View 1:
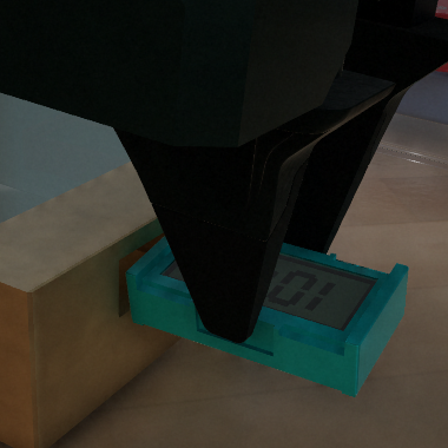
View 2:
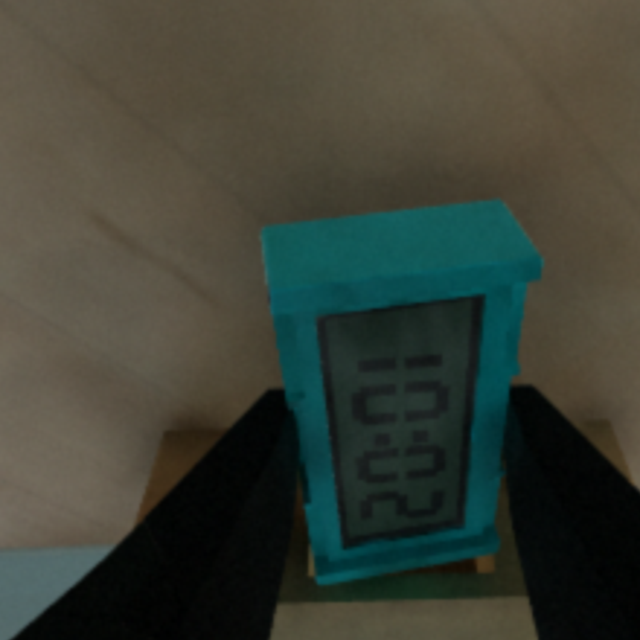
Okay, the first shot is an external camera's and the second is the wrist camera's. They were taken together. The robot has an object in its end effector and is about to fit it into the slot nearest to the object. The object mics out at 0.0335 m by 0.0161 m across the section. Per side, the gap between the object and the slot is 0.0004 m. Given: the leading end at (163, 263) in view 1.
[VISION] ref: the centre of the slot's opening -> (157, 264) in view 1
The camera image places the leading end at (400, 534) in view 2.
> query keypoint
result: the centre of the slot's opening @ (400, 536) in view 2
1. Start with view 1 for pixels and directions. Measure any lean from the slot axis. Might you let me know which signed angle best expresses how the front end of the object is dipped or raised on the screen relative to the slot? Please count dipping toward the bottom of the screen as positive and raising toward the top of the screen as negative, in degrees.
+2°

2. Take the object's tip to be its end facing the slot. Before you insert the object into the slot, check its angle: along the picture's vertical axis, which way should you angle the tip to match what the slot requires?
Up

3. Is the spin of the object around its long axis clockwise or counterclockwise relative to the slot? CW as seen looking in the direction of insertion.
Counterclockwise

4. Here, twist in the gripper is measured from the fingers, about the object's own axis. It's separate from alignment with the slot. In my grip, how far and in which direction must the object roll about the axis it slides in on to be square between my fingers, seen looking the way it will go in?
12° clockwise

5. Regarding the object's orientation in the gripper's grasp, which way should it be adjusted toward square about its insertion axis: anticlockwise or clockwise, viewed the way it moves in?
Clockwise
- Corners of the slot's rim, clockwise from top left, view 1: (118, 260), (193, 214), (190, 267), (118, 318)
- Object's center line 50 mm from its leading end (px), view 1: (336, 315)
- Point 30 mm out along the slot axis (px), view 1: (255, 297)
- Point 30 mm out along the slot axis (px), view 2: (401, 422)
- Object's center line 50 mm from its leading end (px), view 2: (397, 318)
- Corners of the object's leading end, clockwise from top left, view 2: (307, 515), (474, 487), (499, 553), (317, 587)
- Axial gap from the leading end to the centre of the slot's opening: 2 mm
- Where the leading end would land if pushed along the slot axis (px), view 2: (400, 540)
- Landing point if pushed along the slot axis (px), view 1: (157, 261)

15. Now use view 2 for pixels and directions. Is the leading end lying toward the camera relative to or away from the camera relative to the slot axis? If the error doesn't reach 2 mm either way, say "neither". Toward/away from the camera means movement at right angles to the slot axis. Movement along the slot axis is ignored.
neither

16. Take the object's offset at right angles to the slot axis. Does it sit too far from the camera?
No.
